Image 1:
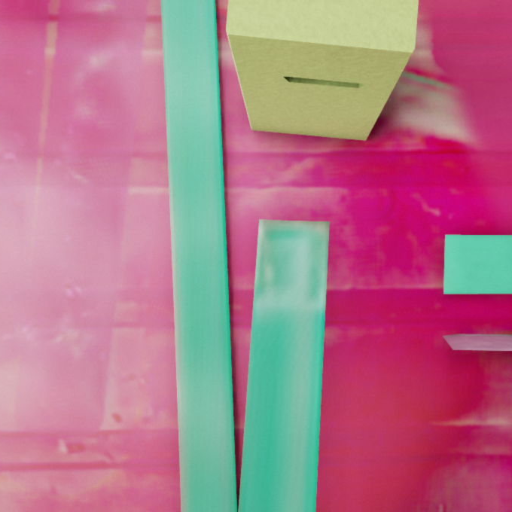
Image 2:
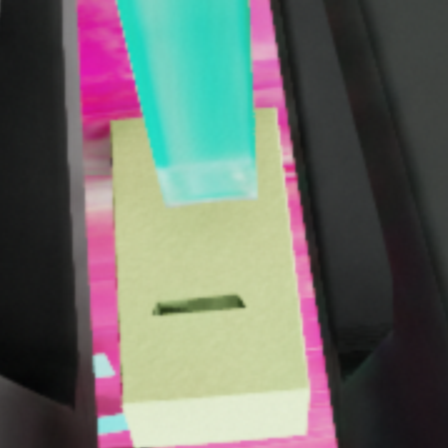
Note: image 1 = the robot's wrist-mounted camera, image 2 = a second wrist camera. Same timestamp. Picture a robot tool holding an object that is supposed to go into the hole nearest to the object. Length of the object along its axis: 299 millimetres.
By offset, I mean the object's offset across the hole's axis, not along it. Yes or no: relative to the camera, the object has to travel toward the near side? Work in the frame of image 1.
Yes
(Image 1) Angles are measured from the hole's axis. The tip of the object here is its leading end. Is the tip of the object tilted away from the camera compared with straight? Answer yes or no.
yes
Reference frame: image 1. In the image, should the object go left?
No
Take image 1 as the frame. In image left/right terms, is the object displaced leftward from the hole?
Yes
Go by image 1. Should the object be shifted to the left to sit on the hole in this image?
No
